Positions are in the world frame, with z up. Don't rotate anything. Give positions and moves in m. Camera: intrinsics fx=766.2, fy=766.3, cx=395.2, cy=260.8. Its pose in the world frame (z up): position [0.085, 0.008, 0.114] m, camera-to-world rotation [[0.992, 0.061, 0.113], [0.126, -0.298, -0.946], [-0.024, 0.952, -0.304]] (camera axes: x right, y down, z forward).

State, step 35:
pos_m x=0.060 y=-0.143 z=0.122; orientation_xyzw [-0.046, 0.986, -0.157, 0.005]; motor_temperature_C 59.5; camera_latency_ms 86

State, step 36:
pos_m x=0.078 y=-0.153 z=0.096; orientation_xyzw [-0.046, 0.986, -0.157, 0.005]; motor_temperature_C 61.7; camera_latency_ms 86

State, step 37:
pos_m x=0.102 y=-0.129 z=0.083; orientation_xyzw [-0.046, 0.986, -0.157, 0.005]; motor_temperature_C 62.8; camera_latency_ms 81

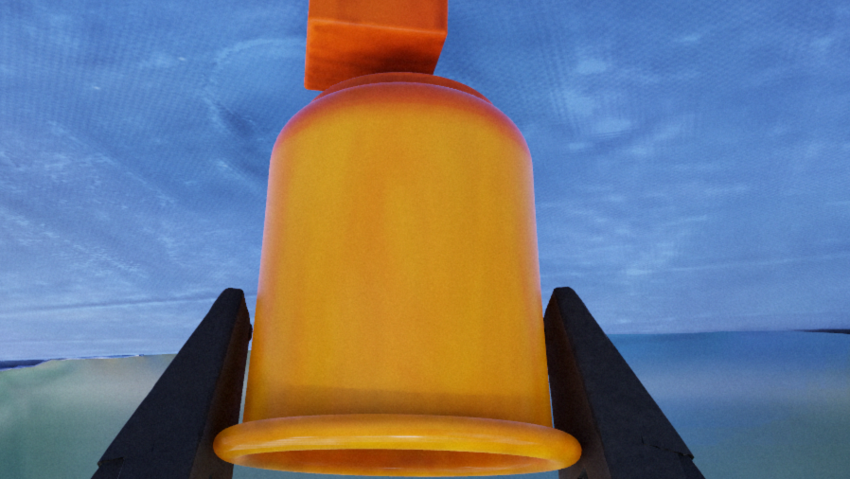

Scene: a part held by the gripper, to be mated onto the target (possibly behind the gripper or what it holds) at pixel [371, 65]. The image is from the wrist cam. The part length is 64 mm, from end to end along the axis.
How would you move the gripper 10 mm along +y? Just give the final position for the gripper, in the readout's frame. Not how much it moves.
x=0.102 y=-0.119 z=0.083

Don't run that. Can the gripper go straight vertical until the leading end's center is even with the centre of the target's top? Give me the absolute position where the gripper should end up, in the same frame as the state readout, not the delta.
x=0.102 y=-0.129 z=0.072
